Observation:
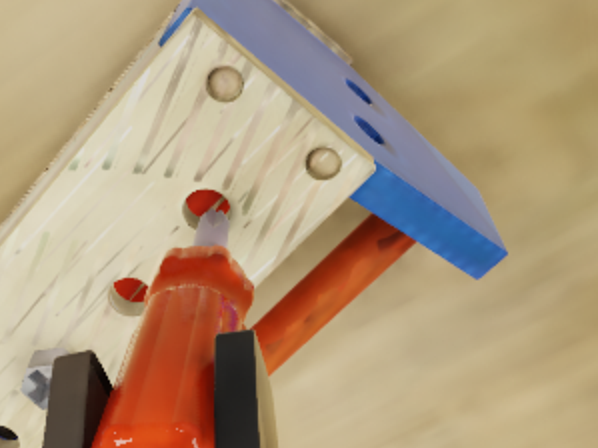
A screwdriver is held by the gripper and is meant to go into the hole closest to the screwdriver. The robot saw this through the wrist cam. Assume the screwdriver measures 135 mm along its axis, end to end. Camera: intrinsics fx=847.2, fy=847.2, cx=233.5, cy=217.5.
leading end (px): (216, 215)
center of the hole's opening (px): (206, 211)
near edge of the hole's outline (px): (210, 189)
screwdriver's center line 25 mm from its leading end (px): (210, 245)
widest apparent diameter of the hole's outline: 48 px
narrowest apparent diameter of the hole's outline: 43 px
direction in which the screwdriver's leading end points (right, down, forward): [0.04, -0.32, 0.94]
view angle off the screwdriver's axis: 19.2 deg
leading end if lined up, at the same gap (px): (205, 214)
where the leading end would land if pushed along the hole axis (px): (216, 212)

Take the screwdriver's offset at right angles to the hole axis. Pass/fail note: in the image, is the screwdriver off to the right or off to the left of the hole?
Off to the right

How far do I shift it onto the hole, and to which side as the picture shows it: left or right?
3.1 mm to the left

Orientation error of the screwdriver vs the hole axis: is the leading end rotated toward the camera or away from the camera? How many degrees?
7.2 deg away
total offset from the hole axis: 3.1 mm
